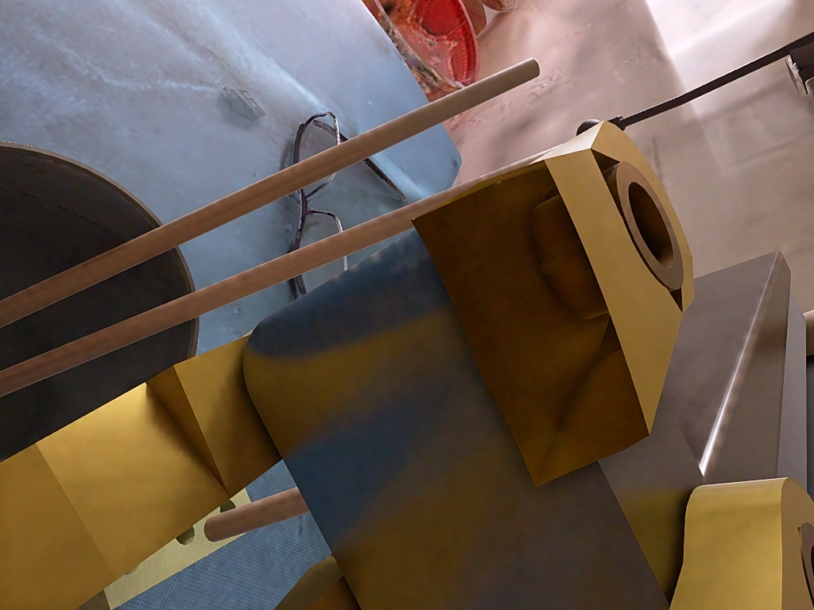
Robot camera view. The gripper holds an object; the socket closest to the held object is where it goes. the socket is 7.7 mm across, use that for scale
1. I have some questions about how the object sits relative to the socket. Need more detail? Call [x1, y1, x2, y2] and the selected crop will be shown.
[150, 440, 310, 600]
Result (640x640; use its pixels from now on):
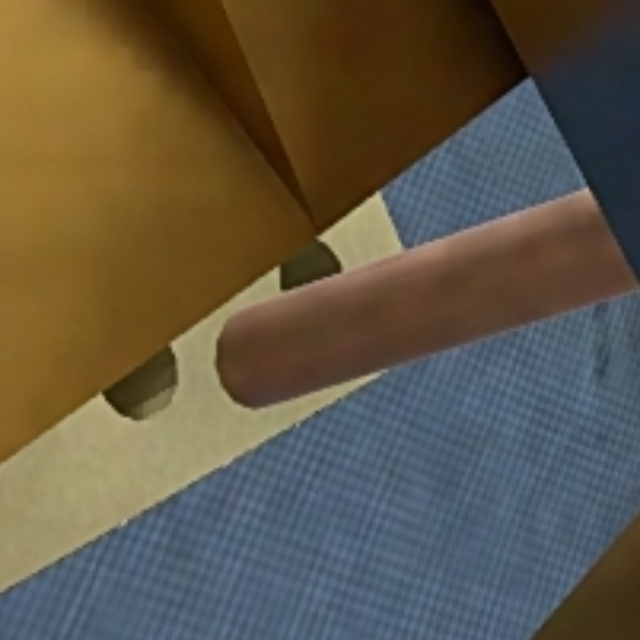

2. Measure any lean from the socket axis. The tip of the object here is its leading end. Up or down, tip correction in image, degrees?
Down 6.3°

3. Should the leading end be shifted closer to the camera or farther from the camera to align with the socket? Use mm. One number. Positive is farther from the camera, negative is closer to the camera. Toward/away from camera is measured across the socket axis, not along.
0.6

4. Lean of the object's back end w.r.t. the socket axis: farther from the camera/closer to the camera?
closer

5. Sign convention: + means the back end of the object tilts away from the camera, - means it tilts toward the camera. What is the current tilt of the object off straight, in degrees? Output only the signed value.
-10.0

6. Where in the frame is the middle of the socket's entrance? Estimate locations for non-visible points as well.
(136, 366)

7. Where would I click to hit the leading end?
(251, 357)

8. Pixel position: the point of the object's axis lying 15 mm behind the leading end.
(399, 309)

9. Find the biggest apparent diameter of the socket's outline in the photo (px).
110

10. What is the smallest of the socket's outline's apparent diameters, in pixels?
82

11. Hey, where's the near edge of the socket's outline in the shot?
(97, 386)

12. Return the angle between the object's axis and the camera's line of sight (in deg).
39.3

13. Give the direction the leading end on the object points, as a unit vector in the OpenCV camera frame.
[-0.82, 0.40, 0.42]

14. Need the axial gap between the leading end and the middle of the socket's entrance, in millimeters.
9.9

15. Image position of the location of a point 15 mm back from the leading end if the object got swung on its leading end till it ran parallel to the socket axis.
(415, 271)

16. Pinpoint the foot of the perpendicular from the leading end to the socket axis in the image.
(239, 312)
